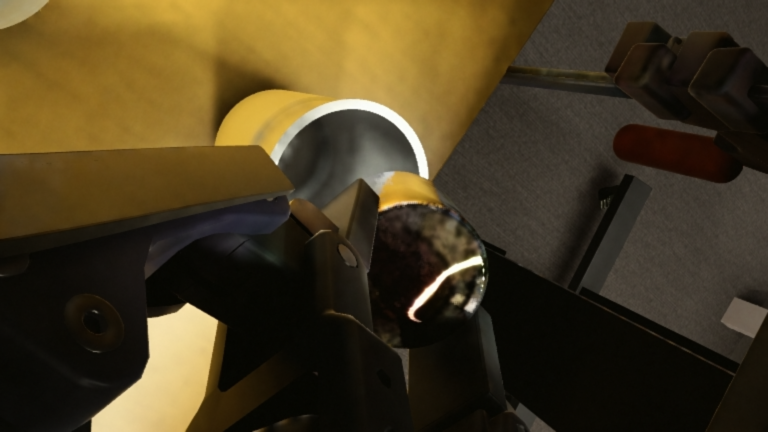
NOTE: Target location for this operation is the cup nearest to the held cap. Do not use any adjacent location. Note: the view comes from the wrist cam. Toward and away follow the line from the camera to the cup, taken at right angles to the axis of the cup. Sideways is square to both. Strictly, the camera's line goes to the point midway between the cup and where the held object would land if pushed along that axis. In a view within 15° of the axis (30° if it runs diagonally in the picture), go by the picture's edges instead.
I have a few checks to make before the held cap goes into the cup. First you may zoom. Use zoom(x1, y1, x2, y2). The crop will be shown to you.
zoom(200, 20, 560, 380)
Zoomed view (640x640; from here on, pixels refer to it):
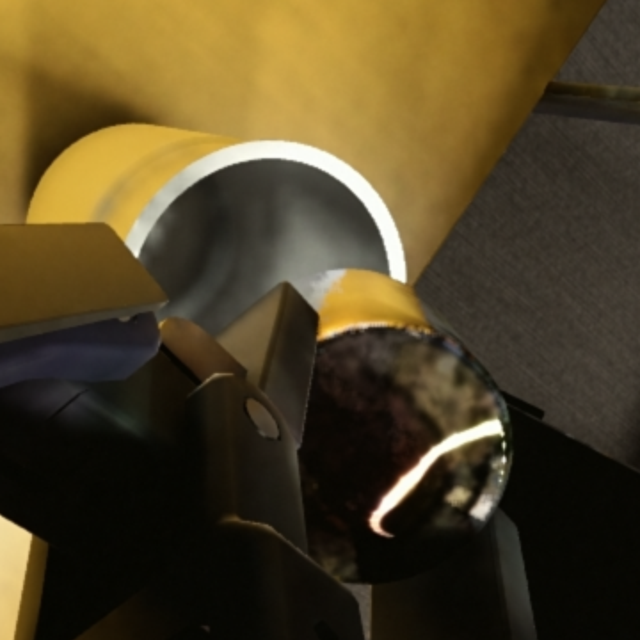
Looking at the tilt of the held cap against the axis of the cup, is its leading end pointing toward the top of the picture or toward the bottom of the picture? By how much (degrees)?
up, 13.0°
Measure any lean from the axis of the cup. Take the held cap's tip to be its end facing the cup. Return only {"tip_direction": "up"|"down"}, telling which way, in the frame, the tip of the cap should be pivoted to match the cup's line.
{"tip_direction": "down"}
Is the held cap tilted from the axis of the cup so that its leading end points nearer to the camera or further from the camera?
further
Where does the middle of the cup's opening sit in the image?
(264, 301)
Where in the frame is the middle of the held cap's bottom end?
(343, 384)
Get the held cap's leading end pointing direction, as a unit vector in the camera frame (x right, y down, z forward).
[-0.12, -0.32, 0.94]
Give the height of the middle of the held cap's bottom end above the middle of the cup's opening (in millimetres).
34 mm
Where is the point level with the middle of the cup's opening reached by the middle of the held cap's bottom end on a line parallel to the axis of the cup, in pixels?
(258, 334)
